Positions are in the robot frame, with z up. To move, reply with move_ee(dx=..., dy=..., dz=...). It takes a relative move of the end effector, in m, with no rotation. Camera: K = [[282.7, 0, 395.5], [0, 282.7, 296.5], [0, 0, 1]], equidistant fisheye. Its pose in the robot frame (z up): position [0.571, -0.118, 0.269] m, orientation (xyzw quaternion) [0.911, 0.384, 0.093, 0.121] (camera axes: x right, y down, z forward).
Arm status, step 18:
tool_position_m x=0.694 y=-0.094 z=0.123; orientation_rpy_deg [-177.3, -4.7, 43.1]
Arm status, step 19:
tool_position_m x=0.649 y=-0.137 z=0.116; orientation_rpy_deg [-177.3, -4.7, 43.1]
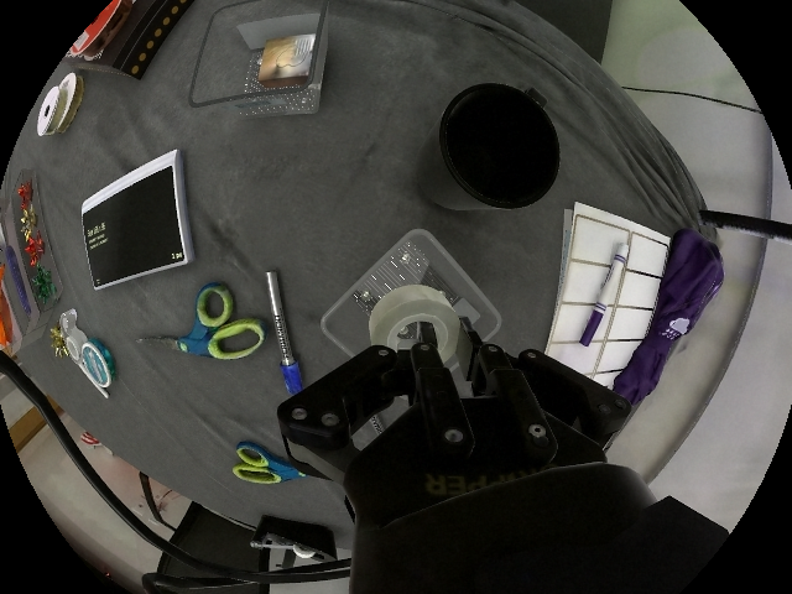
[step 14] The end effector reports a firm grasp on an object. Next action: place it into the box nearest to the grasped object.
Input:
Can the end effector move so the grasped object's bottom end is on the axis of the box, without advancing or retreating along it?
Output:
move_ee(dx=0.010, dy=-0.004, dz=0.000)
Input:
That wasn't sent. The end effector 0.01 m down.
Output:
move_ee(dx=0.000, dy=0.000, dz=-0.010)
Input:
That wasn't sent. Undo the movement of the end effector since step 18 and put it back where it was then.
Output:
move_ee(dx=0.045, dy=0.043, dz=0.007)
